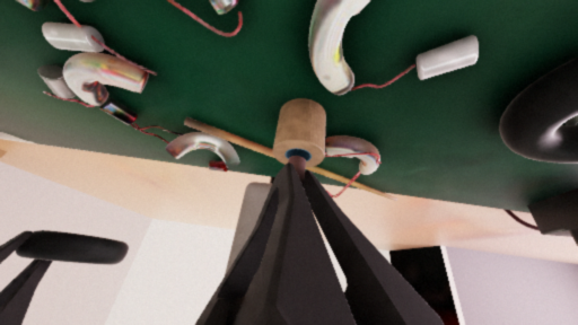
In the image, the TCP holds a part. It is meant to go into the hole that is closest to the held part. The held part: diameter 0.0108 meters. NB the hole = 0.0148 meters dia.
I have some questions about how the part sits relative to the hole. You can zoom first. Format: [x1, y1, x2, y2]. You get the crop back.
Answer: [250, 80, 370, 200]
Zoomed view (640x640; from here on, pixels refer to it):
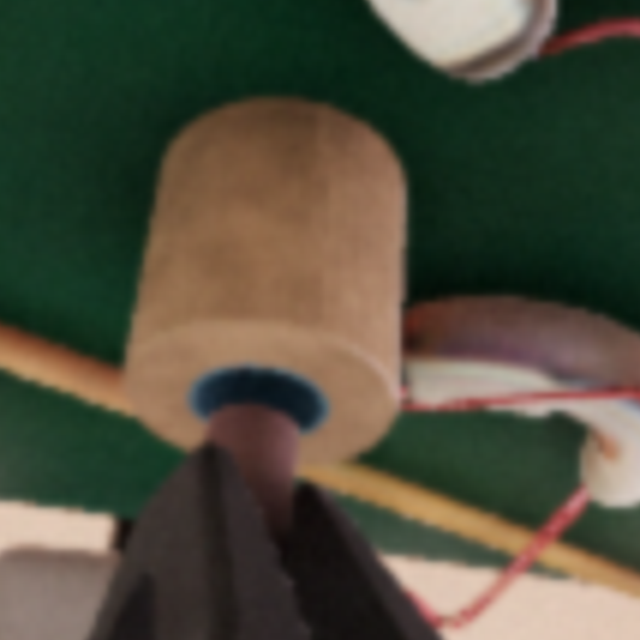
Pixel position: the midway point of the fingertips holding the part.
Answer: [233, 497]
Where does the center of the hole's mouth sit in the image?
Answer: [258, 404]
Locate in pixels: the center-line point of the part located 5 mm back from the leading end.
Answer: [248, 464]
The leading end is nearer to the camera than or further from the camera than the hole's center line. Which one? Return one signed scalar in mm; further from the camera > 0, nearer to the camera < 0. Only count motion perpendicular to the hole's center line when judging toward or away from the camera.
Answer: 0.5
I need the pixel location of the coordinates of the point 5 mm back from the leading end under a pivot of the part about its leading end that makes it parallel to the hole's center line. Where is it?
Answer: [249, 466]
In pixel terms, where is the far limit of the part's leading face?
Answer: [250, 453]
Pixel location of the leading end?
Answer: [253, 427]
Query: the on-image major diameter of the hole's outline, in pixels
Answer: 130 px
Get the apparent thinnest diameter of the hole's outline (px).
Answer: 67 px
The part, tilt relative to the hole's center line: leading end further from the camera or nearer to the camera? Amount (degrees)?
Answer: Further, 5 degrees
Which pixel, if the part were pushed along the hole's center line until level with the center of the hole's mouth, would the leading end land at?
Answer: [255, 407]
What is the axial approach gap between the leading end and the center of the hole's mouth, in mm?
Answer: 2.7 mm
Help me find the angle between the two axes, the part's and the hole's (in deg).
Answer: 5 degrees
